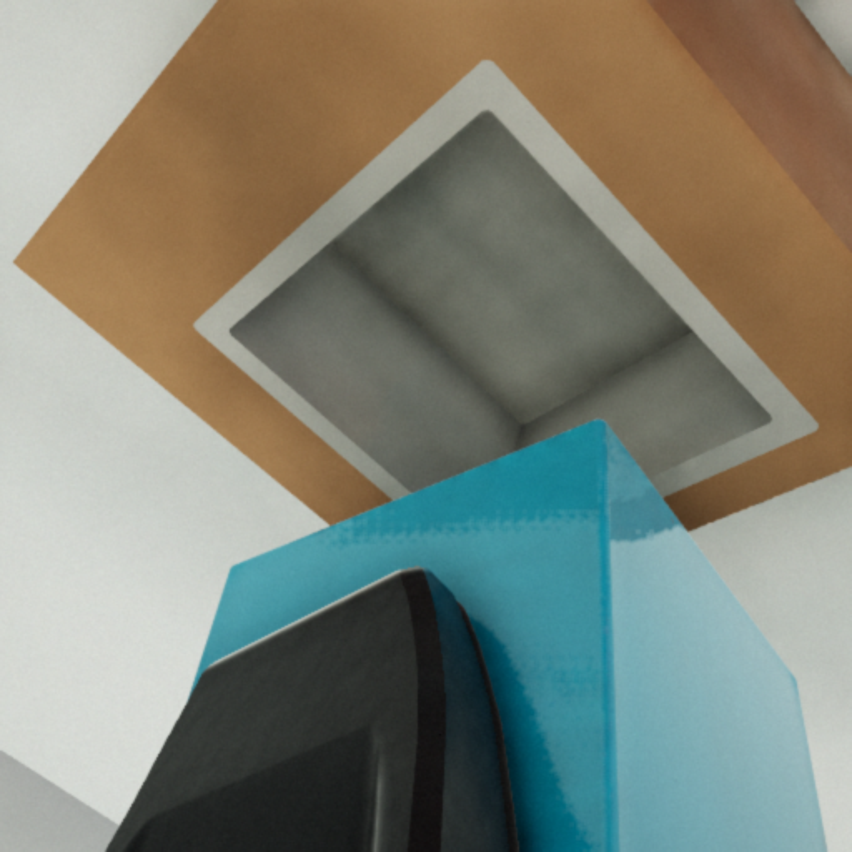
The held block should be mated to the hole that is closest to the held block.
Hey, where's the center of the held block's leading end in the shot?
(516, 620)

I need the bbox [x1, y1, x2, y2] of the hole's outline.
[226, 106, 775, 554]

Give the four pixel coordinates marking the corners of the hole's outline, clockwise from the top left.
(226, 331), (487, 106), (775, 420), (481, 554)

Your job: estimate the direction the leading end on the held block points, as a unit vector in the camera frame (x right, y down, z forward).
[0.11, -0.68, 0.73]

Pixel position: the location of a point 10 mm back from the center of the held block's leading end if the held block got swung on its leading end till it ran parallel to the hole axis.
(491, 711)

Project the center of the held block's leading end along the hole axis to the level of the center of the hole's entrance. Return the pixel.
(555, 476)

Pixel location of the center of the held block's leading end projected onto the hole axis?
(430, 512)

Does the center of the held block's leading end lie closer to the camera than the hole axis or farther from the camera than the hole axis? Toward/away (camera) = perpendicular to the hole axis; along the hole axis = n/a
Farther

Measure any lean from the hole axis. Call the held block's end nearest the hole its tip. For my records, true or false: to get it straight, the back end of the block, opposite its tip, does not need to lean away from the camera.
False

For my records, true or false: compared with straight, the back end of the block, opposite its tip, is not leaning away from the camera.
True

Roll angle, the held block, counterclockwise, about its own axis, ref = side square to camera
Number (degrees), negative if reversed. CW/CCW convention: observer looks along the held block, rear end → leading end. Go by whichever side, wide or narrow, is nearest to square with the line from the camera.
33

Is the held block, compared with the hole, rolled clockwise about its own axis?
Yes

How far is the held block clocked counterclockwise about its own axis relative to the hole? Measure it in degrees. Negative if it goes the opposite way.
-12

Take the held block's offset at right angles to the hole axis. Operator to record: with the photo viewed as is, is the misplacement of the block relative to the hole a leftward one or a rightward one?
Rightward

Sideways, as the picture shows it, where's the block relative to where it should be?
Too far right

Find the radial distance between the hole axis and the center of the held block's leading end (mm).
15.4
